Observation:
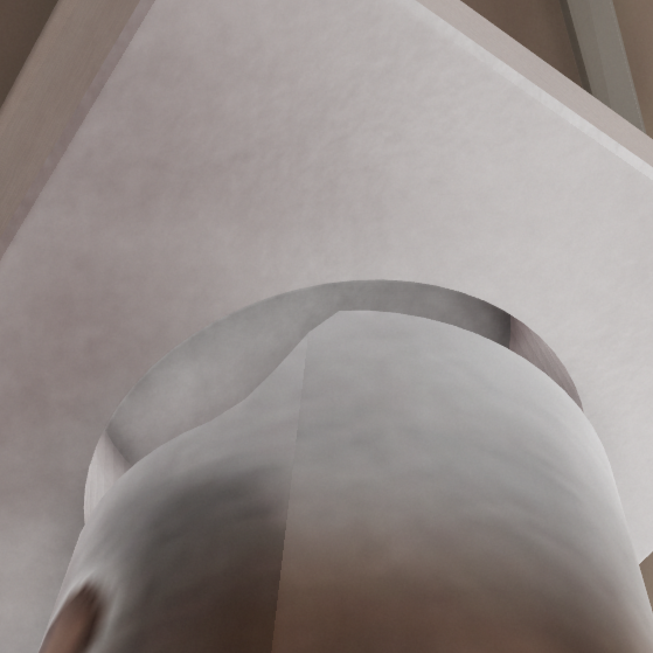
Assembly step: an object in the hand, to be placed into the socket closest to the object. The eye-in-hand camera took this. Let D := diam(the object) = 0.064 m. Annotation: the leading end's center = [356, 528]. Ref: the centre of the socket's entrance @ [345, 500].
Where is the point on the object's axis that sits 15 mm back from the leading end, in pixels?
[353, 621]

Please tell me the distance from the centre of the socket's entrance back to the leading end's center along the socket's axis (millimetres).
9.1 mm

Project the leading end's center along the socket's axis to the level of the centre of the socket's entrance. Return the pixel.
[343, 481]

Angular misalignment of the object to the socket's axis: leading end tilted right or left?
Right

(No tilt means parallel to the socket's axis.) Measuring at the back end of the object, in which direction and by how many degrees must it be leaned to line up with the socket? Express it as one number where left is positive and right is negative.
-12°

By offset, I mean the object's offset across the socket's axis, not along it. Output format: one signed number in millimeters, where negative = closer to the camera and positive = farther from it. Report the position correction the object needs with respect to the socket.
3.4

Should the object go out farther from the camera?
Yes

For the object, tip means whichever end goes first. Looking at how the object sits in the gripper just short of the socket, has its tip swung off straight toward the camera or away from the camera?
Its tip has swung 3° away from the camera.

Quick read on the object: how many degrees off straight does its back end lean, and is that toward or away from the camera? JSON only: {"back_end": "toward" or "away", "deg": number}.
{"back_end": "toward", "deg": 3}

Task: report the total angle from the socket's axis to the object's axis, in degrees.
13°
